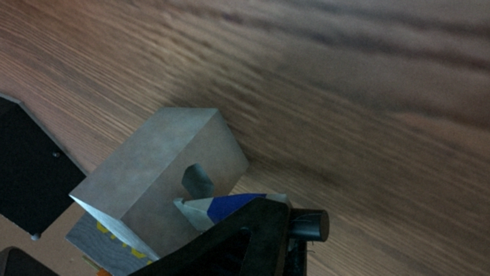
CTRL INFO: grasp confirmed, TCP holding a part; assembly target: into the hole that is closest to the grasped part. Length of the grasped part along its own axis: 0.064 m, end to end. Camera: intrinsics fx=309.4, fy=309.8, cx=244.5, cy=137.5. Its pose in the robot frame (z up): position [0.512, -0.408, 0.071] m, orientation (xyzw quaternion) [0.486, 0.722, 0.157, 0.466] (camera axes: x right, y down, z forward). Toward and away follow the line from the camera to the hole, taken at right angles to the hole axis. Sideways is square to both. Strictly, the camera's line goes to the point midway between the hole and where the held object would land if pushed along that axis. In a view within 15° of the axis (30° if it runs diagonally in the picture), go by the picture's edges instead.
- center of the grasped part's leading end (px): [186, 214]
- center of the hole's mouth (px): [198, 184]
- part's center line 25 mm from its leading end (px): [231, 218]
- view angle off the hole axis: 42°
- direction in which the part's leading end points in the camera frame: [-0.85, 0.07, 0.53]
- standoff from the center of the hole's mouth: 2.3 mm
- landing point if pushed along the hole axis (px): [183, 213]
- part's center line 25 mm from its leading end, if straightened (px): [225, 229]

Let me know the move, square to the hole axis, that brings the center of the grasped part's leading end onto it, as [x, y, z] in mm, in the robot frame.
[-2.7, -1.8, -14.6]

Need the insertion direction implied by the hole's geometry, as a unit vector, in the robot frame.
[0.56, -0.83, 0.00]

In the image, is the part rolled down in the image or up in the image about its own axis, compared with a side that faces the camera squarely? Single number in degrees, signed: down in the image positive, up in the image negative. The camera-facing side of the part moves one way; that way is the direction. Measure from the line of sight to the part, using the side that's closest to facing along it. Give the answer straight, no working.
-32

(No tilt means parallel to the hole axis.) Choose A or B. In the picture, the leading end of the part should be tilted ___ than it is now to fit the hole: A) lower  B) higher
B

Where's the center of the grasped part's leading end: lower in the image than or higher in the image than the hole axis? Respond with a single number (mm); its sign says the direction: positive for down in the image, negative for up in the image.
14.6

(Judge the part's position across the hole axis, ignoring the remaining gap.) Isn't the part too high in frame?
No

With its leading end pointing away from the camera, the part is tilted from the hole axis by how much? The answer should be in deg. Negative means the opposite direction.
-5

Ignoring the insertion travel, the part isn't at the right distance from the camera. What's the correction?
Move it farther from the camera.
